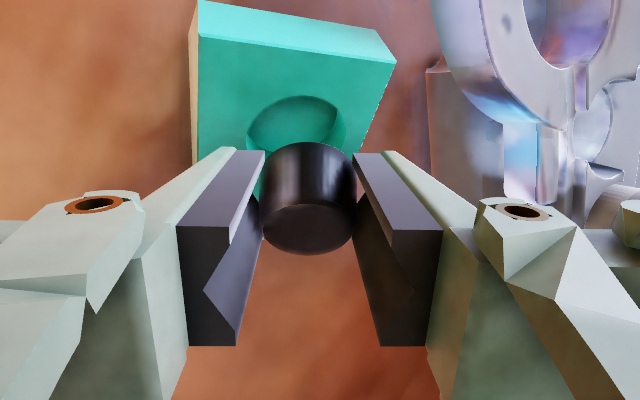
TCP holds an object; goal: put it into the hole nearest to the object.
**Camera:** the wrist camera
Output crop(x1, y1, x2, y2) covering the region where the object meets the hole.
crop(170, 40, 410, 280)
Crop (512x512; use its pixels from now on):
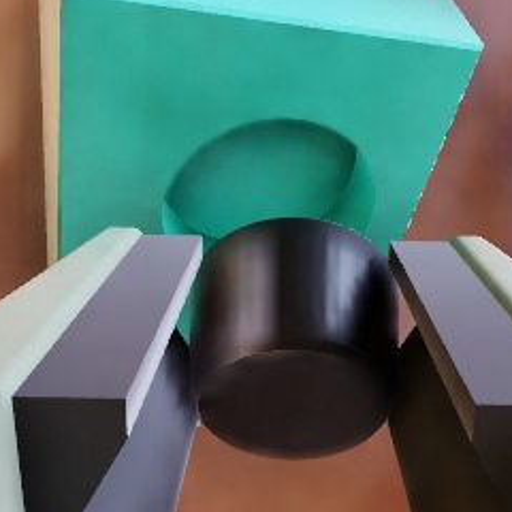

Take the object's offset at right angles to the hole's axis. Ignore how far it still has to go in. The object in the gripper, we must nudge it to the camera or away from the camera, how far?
To the camera, 2.1 mm.

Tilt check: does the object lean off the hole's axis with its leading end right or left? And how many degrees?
11° right
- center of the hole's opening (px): [271, 212]
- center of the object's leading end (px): [294, 294]
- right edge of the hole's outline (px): [375, 183]
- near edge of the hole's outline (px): [246, 122]
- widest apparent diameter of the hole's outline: 217 px
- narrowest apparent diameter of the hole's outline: 166 px
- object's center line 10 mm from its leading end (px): [294, 350]
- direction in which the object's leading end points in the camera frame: [-0.02, -0.76, 0.65]
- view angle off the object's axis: 46°
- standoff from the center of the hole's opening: 15.6 mm
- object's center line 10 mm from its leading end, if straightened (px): [309, 348]
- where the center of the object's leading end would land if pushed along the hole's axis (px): [274, 222]
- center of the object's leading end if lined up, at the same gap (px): [291, 284]
